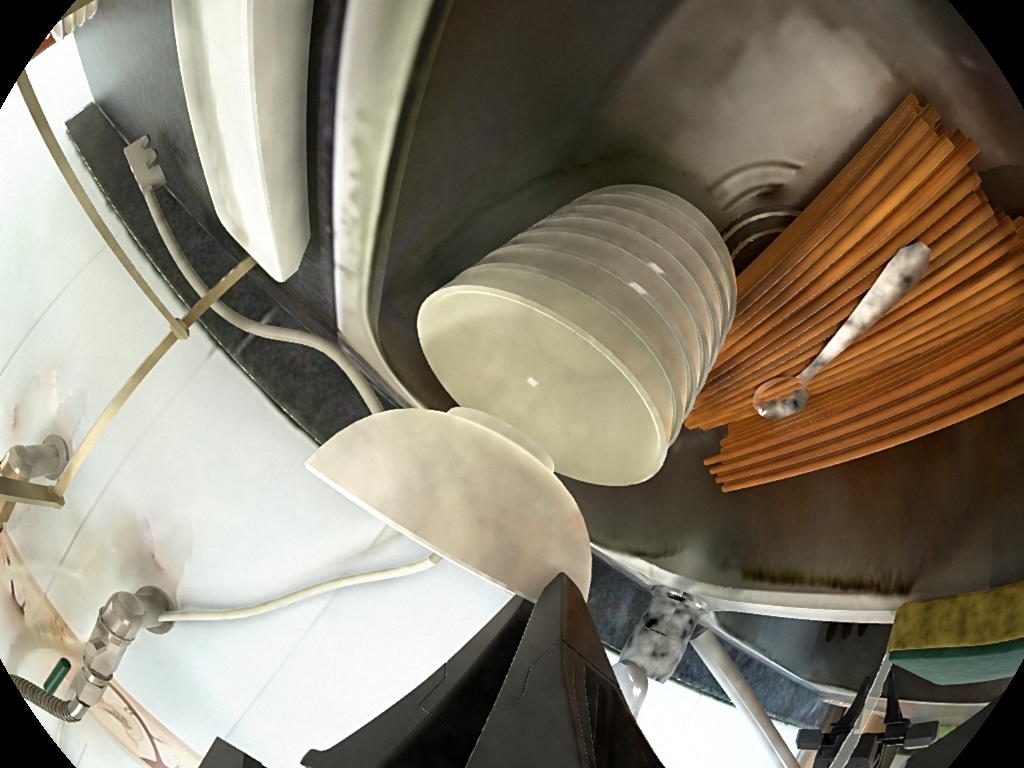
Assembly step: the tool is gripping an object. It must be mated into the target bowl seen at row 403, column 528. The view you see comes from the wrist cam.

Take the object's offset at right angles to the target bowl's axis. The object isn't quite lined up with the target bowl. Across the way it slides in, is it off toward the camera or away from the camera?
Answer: away
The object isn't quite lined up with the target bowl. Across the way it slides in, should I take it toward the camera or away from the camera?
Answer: toward
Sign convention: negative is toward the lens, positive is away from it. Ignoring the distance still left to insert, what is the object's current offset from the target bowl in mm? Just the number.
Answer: 9.7
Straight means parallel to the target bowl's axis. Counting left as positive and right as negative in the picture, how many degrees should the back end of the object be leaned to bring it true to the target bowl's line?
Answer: 5°
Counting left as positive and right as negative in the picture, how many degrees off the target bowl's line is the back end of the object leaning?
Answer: -5°
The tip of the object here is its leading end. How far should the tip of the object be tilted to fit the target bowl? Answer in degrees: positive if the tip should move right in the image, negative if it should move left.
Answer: +5°
